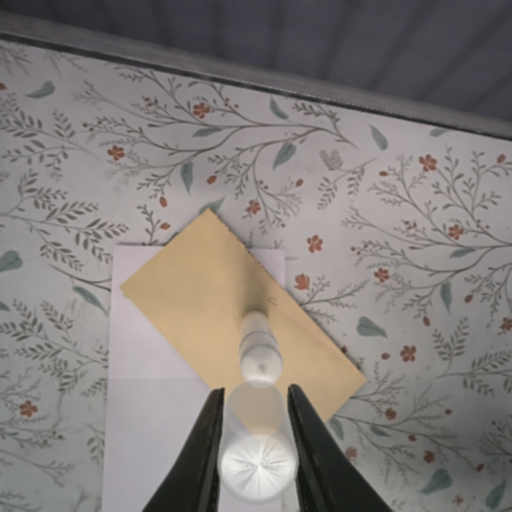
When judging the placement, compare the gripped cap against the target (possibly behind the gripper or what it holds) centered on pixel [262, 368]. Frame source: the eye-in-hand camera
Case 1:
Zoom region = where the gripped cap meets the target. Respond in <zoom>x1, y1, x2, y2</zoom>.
<zoom>180, 300, 390, 510</zoom>
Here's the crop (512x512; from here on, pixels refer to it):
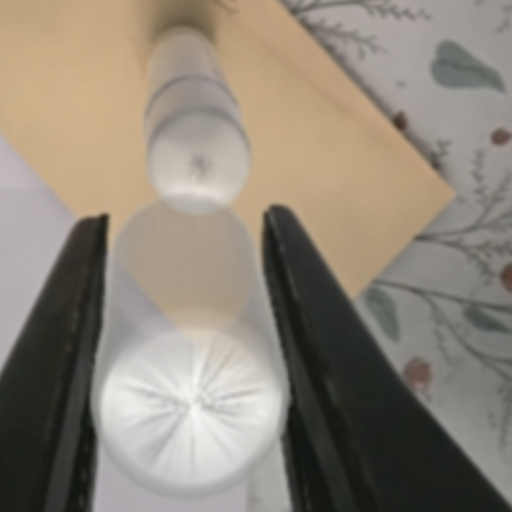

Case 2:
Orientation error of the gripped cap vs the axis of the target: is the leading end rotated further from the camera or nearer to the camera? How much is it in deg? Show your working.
If it were straight, the gripped cap would be seen about 31° from end-on
It's seen about 34° from end-on
Its rear end leans 34 - 31 = 3° further from the camera, so its leading end points nearer to the camera
=> 3° nearer

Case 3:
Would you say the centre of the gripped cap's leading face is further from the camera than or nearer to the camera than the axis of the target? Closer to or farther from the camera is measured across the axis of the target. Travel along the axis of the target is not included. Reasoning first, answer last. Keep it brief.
Leading end at (183, 268), target at (200, 166)
Gap along the axis ≈ 23.8 mm
Pushed straight on, it lands at (178, 199)
Its miss has a component of 29.4 px further from the camera
Scale that way ≈ 4.79 px/mm
Offset = 29.4 / 4.79 = 6.1 mm
=> Further

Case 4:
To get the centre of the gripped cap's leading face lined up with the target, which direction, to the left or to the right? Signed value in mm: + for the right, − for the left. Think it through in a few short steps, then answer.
Leading end at (183, 268), target at (200, 166)
Gap along the axis ≈ 23.8 mm
Pushed straight on, it lands at (178, 199)
Its miss has a component of 25.1 px to the left
Scale that way ≈ 4.7 px/mm
Offset = 25.1 / 4.7 = 5.3 mm
=> 5.3
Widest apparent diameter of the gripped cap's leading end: 154 px
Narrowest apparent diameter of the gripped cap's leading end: 149 px
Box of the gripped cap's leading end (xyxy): [106, 192, 259, 344]
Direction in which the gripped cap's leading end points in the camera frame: [-0.04, -0.01, 1.00]
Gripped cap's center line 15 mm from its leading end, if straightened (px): (188, 333)
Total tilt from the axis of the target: 3°
